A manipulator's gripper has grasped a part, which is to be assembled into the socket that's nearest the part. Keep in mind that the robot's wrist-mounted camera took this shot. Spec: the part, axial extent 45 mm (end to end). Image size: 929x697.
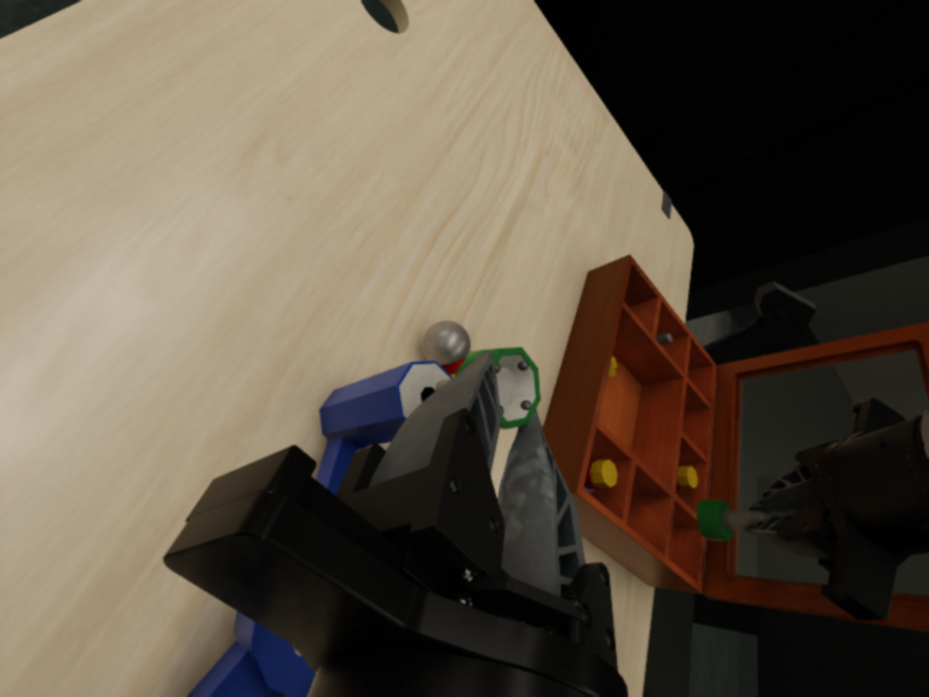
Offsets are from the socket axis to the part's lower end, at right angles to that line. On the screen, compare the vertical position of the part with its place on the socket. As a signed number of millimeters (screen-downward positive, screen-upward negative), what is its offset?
-3.1 mm

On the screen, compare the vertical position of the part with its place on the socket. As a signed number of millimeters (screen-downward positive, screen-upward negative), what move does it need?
+3.1 mm

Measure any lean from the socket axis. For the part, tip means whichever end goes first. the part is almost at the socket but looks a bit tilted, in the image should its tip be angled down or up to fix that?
its tip should be angled down.

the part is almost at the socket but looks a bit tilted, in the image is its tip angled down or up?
its tip is angled up.

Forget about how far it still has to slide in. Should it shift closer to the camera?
No

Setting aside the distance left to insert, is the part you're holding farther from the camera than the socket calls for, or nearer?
Nearer

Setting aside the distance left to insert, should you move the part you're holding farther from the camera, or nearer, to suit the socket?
Farther
